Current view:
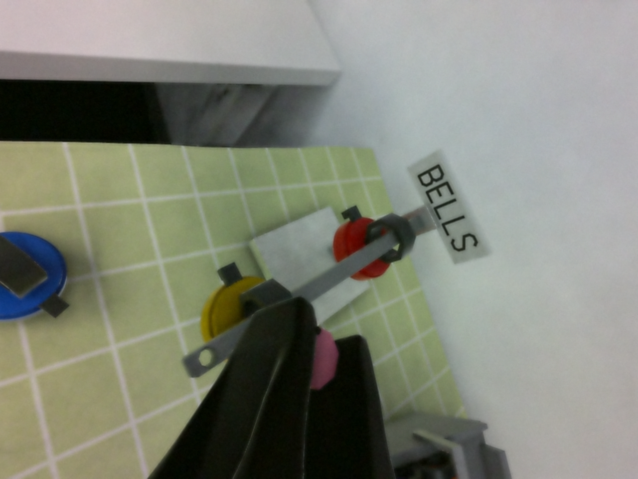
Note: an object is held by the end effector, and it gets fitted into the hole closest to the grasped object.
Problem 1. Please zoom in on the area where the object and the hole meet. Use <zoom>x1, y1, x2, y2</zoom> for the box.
<zoom>160, 290, 260, 390</zoom>
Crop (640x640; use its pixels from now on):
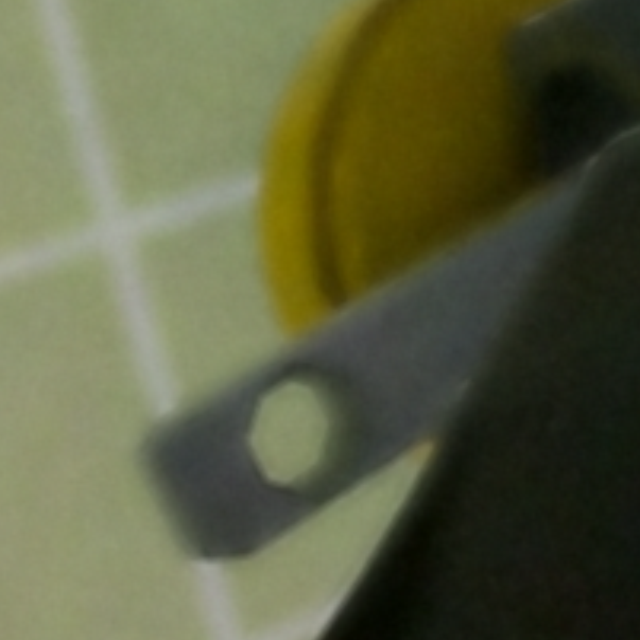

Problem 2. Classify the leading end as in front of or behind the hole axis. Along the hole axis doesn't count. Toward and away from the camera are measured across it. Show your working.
Leading end at (442, 418), hole at (308, 431)
Gap along the axis ≈ 12.6 mm
Pushed straight in, it lands at (367, 421)
Its miss has a component of 58.4 px away from the viewer
Scale that way ≈ 16.34 px/mm
Offset = 58.4 / 16.34 = 3.6 mm
Final answer: Behind

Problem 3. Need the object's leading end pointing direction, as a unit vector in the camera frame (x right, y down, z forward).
[-0.67, 0.24, 0.70]

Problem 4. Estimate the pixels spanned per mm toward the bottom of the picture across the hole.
17.6

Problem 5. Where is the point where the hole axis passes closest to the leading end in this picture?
(380, 428)

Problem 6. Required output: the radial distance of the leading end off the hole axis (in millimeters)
3.6 mm
